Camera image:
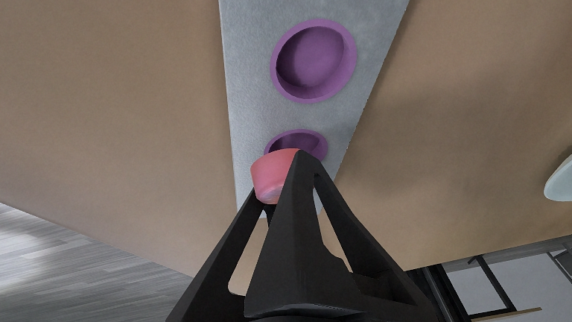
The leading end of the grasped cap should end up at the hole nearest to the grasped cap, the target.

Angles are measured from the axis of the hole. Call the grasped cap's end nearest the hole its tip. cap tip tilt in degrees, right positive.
-7
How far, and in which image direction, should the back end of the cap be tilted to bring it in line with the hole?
7° to the left
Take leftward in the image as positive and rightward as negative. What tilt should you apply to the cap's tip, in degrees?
-7°
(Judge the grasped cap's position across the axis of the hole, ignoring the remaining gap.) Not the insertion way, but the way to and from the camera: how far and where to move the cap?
6.3 mm farther from the camera
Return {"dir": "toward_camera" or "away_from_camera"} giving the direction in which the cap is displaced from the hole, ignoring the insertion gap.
{"dir": "toward_camera"}
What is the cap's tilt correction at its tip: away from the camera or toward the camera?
The tip needs 14° away from the camera.
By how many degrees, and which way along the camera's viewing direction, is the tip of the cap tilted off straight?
14° toward the camera
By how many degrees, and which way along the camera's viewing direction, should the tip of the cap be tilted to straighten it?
14° away from the camera
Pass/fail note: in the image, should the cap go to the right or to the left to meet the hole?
To the right
